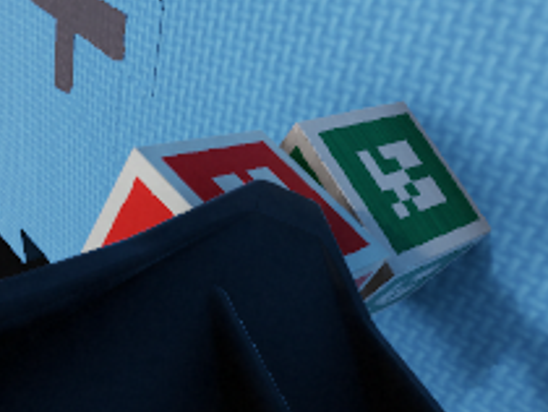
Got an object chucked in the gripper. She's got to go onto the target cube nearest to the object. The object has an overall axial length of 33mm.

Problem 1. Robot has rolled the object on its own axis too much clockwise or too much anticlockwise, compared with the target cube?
anticlockwise
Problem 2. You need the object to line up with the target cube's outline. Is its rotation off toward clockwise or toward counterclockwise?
It's off toward counterclockwise.
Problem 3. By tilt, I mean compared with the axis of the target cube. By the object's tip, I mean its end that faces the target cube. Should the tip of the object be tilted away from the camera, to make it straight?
No
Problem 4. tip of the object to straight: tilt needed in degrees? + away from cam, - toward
-15°
